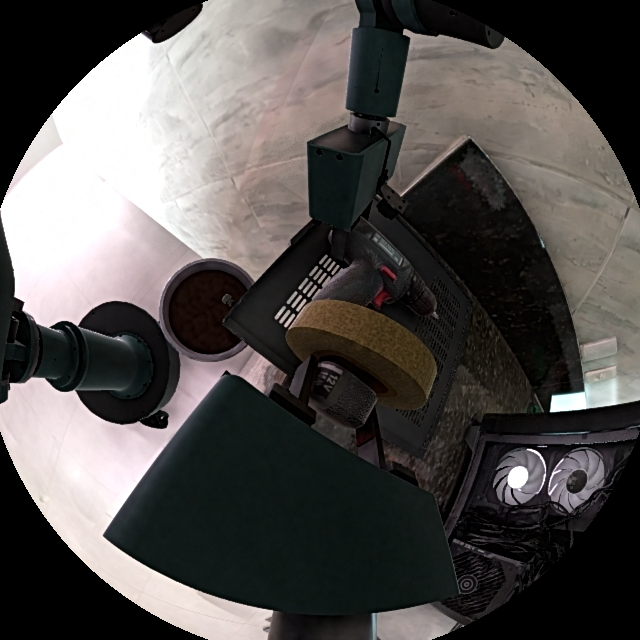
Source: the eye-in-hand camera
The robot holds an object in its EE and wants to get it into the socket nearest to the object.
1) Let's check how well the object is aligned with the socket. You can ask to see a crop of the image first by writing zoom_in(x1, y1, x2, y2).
zoom_in(250, 320, 410, 480)
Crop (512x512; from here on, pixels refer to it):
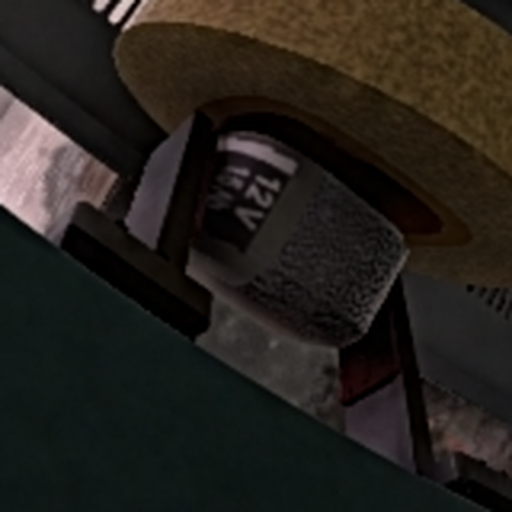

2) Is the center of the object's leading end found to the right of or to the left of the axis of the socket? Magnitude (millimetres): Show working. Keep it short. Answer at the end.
Leading end at [303, 194], socket at [325, 179]
Gap along the axis ≈ 5.1 mm
Pushed straight in, it lands at [313, 177]
Its miss has a component of 11.5 px left
Scale that way ≈ 4.06 px/mm
Offset = 11.5 / 4.06 = 2.8 mm
=> 2.8 mm left

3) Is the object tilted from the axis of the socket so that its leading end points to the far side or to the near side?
far side

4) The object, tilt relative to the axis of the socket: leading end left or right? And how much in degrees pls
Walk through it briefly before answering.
Leading end at [303, 194]
30 mm back along its center line: [239, 297]
If it were straight, that would be at [244, 301]
The difference has a component of 5.9 px left
At about 4.24 px/mm, that's 5.9 / 4.24 = 1.4 mm
Its rear end leans asin(1.4 / 30) = 3° that way, so its leading end points right
=> 3° right

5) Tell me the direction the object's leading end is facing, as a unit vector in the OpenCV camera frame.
[0.53, -0.73, 0.43]

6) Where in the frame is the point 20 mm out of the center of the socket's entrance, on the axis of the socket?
[286, 250]

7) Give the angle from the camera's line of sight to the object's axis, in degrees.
74
